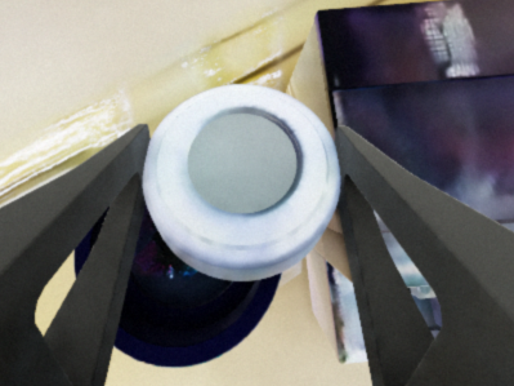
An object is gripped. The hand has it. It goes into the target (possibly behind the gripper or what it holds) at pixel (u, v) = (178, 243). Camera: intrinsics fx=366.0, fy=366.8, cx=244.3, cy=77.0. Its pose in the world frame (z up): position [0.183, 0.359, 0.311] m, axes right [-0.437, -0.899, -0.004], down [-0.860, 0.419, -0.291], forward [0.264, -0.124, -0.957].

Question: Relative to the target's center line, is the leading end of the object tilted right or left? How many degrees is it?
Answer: 1 degree left

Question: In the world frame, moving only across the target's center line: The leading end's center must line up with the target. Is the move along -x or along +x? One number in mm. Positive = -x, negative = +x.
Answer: 9.4

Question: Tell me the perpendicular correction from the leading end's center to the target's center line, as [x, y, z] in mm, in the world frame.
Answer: [-9.4, 29.3, 0.0]

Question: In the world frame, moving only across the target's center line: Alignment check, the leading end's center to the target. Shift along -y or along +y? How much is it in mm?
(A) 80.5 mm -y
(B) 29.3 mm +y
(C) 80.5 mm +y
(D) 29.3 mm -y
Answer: B

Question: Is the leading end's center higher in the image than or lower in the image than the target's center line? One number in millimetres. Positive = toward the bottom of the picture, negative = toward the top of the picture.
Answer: -21.3

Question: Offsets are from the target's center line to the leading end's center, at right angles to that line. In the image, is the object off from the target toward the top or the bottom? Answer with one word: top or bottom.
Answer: top

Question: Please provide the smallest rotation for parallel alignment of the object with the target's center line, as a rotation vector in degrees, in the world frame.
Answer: [-11, -21, 0]

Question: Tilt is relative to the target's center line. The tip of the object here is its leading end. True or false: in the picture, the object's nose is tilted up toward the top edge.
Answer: False

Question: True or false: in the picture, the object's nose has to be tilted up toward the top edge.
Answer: True

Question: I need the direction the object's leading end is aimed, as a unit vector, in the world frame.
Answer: [-0.35, 0.19, -0.92]

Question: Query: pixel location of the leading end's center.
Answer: (241, 179)

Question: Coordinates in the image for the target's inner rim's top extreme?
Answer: (183, 153)

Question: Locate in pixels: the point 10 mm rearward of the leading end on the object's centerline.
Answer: (242, 165)

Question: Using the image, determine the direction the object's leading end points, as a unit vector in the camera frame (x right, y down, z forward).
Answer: [-0.01, 0.65, 0.76]

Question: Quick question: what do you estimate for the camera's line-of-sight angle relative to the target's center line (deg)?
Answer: 12

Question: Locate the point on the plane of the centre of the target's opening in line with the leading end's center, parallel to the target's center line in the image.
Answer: (242, 180)

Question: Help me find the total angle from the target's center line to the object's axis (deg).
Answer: 23
